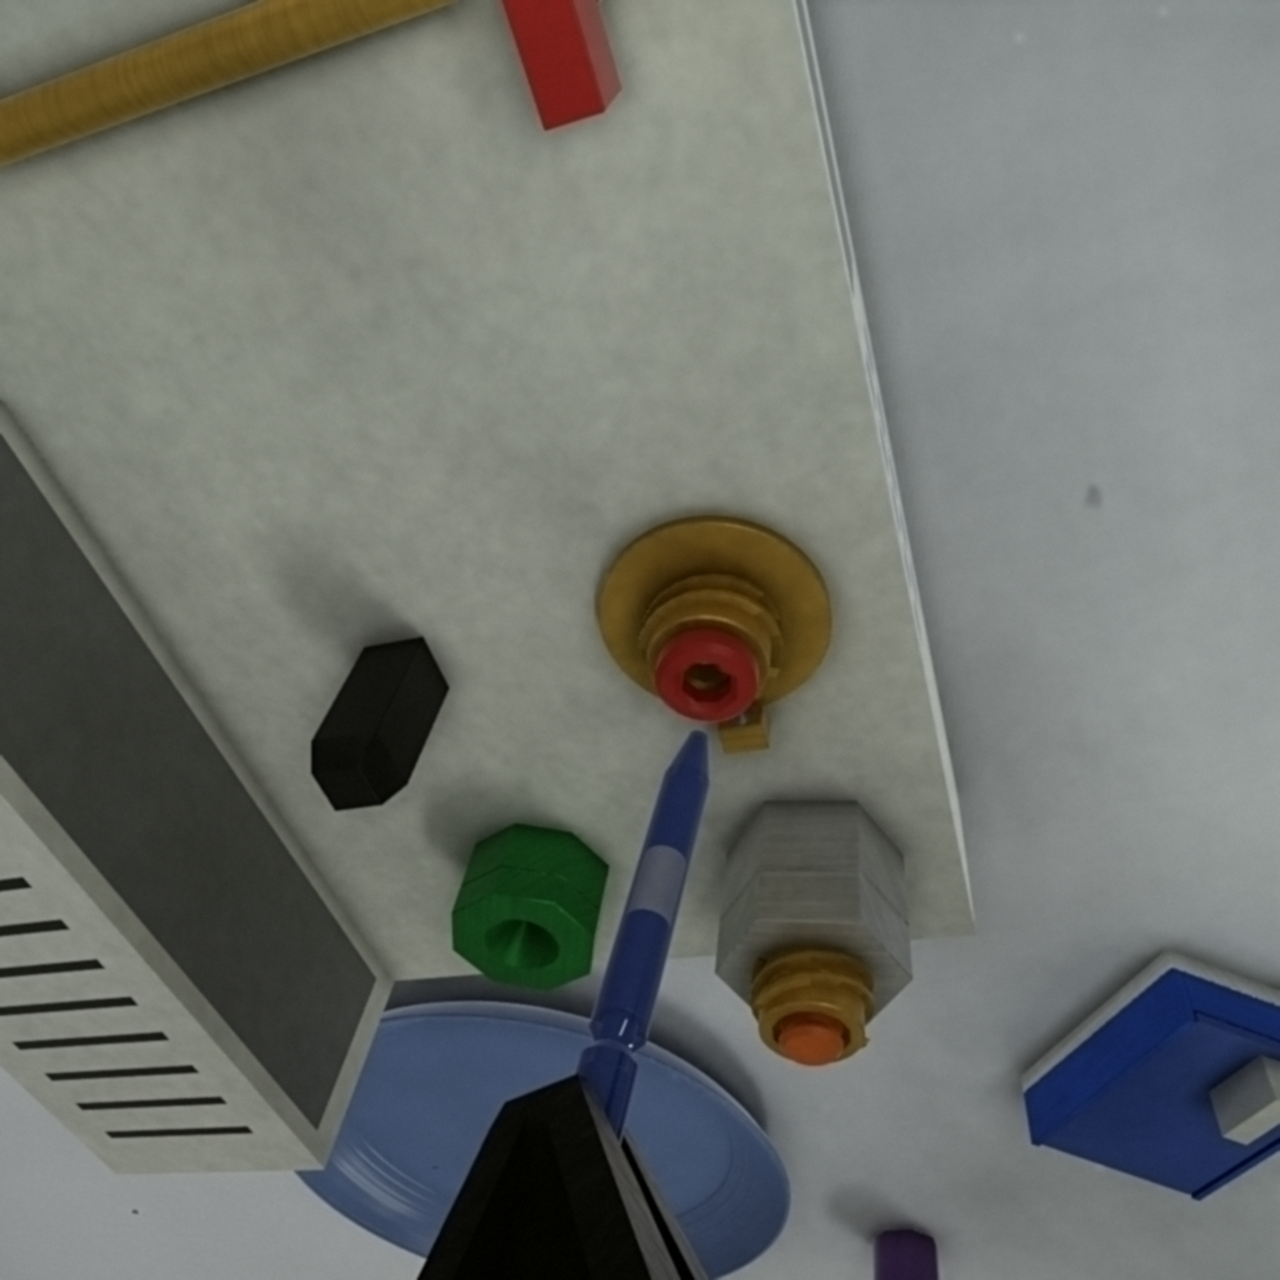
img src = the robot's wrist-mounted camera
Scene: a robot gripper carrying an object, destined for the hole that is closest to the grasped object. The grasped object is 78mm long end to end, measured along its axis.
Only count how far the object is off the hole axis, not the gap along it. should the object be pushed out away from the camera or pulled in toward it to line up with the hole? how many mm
pulled in toward the camera, 4.2 mm
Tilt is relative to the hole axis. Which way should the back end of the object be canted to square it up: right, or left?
It should be canted right.
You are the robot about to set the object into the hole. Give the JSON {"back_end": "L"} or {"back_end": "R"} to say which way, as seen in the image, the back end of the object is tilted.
{"back_end": "L"}
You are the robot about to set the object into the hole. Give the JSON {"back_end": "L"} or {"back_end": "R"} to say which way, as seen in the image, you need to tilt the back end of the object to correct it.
{"back_end": "R"}
